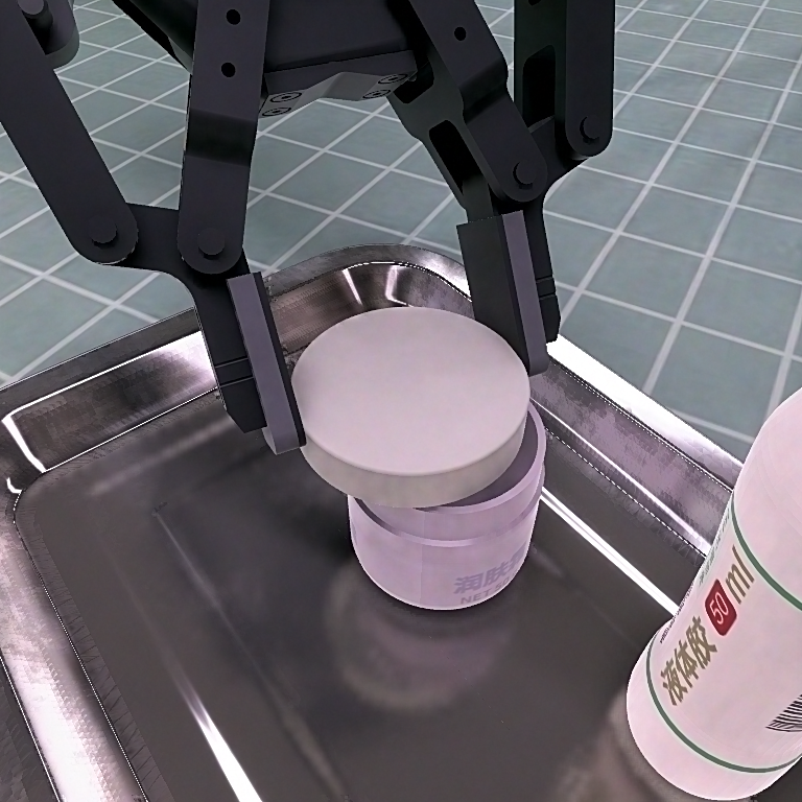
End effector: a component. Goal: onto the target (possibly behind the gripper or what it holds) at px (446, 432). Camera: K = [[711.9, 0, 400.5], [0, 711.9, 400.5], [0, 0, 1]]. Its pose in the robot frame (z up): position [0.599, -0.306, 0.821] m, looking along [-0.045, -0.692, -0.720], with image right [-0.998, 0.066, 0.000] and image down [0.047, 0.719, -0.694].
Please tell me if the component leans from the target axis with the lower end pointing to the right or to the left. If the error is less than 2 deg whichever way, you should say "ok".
ok

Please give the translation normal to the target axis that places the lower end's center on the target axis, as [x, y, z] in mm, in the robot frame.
[-8.2, 4.6, 0.0]

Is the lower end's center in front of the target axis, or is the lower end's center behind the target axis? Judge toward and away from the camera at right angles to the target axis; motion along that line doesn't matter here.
Behind

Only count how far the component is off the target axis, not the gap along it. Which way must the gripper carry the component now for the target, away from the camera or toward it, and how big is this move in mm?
Toward the camera, 3.6 mm.

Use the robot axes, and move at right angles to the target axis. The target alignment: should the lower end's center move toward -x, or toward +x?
-x

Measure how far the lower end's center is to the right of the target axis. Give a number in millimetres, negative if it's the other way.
-8.7

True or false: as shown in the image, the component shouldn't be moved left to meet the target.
True

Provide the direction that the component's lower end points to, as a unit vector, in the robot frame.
[0.00, 0.01, -1.00]

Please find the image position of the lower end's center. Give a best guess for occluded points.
(409, 415)

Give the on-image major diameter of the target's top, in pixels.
199 px

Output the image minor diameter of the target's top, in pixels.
149 px

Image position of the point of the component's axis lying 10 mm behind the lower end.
(409, 384)

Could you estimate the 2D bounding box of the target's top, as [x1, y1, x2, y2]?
[347, 364, 546, 513]

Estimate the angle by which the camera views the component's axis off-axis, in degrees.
43 deg

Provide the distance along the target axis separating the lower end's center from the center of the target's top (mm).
1.2 mm

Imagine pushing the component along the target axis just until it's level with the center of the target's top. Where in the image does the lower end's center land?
(409, 419)
